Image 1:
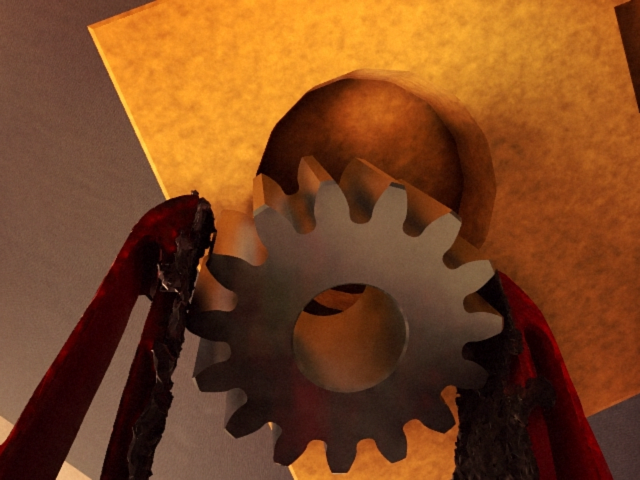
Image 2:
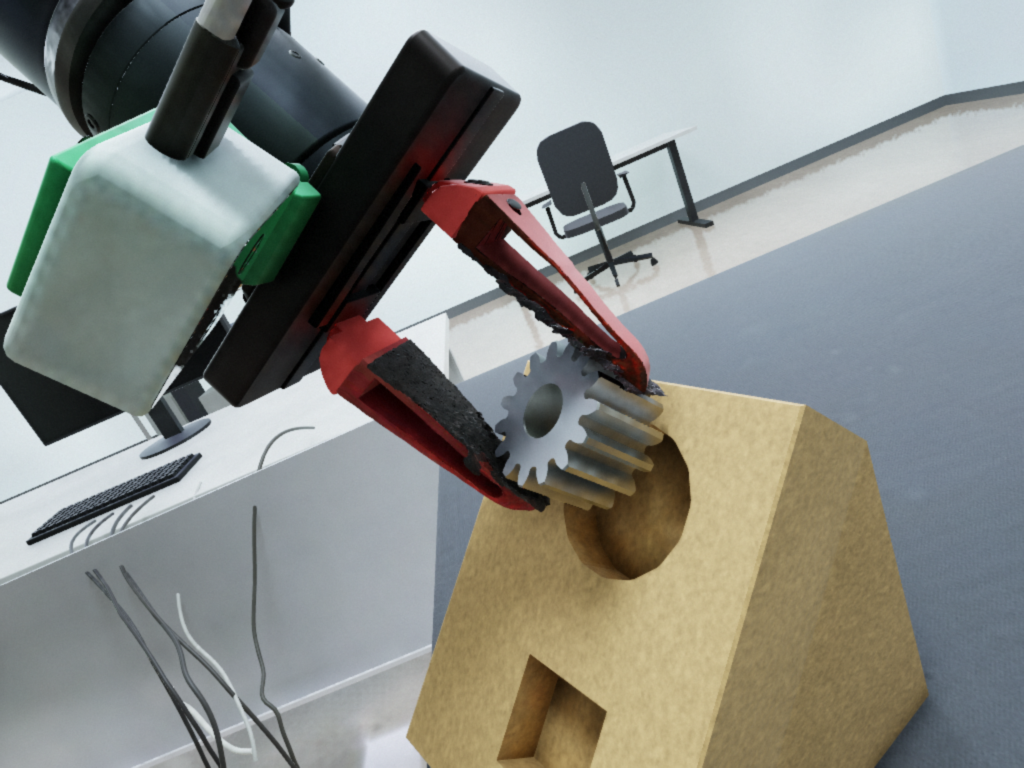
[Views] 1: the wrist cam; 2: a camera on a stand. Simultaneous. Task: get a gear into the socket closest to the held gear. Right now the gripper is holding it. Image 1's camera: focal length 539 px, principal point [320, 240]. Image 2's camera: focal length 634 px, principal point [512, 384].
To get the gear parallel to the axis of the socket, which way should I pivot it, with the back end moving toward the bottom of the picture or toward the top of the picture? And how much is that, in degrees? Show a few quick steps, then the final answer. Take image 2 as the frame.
Leading end at [606, 439]
20 mm back along its center line: [556, 417]
If it were straight, that would be at [558, 421]
The difference has a component of 4.1 px toward the top of the picture
At about 3.65 px/mm, that's 4.1 / 3.65 = 1.1 mm
Its back end leans asin(1.1 / 20) = 3° that way, so its leading end points toward the bottom of the picture
Answer: 3 deg down
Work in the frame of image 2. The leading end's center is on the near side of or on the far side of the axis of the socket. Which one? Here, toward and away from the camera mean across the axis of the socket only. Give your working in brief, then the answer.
Image 2: leading end at [606, 439], socket at [621, 497]
Image 1: leading end at [325, 275], socket at [379, 196]
Let g be the gap along the axis, d the offset away from image 2's camera, and s the offset downward in image 2
s ≈ -14.6 mm
In image 2 it looks 8.4 mm out along the axis: 0.64 g + 0.76 d + 0.05 s = 8.4
In image 1 it looks 16.3 mm across the axis (down is positive): 0.74 d - 0.68 s = 16.3
Solving: g = 4.0 mm, d = 8.6 mm
Answer: Far side
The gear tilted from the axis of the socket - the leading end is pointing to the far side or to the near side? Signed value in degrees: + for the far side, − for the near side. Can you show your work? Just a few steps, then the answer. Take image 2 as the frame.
If it were straight, the gear would be seen about 43° from end-on
It's seen about 48° from end-on
Its back end leans 48 - 43 = 5° to the far side, so its leading end points to the near side
Answer: -5
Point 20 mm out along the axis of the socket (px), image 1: [413, 210]
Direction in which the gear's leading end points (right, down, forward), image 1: [-0.12, -0.27, 0.96]
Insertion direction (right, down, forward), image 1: [-0.14, -0.18, 0.97]
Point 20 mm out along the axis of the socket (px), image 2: [573, 484]
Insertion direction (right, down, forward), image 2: [0.74, 0.29, 0.61]
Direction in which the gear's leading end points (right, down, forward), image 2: [0.77, 0.35, 0.54]
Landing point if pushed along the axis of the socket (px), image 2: [614, 442]
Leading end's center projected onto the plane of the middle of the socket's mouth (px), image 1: [322, 270]
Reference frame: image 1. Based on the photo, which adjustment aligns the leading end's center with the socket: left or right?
Right
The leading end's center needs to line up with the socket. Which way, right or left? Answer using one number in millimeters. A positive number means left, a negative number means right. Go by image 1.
-10.4
